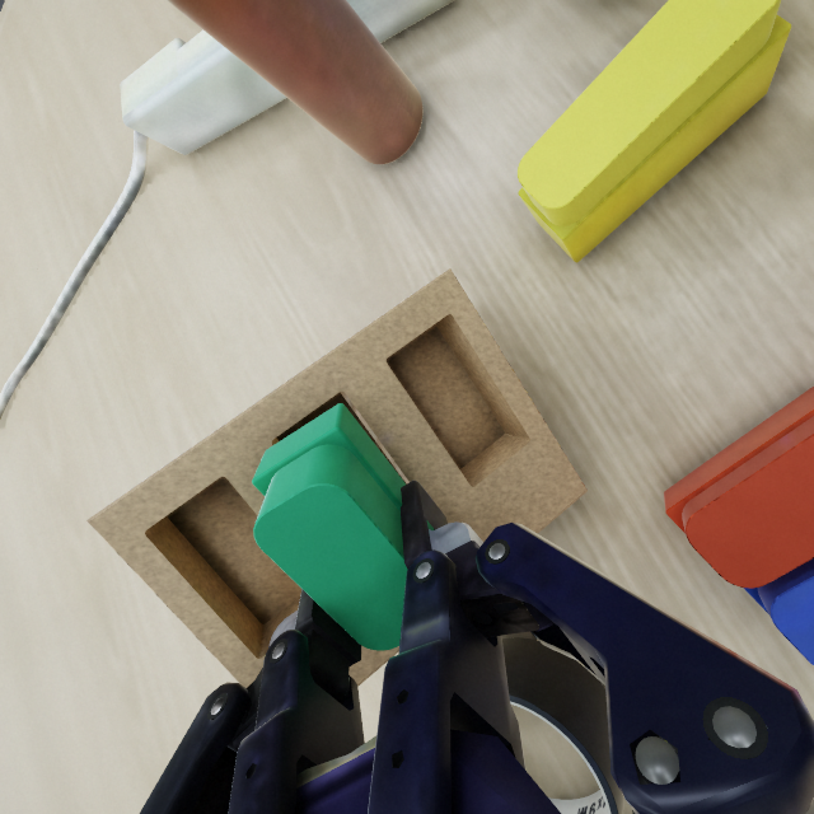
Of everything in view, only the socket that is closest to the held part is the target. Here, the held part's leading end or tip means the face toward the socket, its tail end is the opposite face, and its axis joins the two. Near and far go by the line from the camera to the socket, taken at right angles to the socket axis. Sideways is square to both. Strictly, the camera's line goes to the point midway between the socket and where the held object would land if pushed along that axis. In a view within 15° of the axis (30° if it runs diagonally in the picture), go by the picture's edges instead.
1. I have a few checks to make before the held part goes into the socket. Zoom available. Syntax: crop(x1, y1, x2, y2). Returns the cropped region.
crop(180, 280, 550, 650)
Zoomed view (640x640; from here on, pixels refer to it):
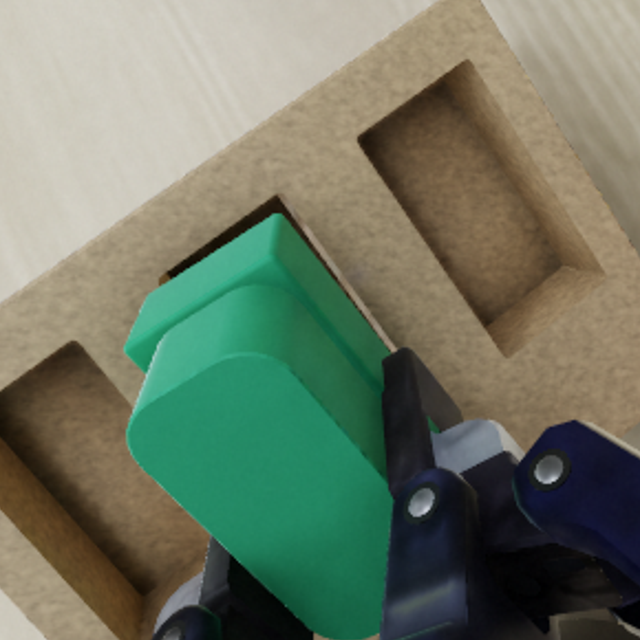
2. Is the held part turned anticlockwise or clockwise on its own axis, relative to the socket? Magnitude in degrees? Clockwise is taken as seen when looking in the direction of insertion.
Anticlockwise, 1 degree
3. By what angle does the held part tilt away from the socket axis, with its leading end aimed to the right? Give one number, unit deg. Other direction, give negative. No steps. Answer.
17
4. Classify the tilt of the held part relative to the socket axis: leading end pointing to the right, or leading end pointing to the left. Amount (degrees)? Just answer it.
Right, 17 degrees
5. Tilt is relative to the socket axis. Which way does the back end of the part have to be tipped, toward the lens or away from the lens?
Toward the lens
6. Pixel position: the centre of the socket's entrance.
[306, 349]
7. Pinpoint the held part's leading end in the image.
[308, 369]
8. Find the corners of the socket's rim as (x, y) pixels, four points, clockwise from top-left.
[154, 280], [281, 190], [442, 411], [329, 502]
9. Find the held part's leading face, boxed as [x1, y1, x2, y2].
[142, 209, 455, 501]
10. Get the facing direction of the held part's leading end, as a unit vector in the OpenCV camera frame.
[-0.08, -0.40, 0.91]
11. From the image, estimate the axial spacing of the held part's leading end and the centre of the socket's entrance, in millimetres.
15 mm
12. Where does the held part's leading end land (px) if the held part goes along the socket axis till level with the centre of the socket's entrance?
[298, 351]
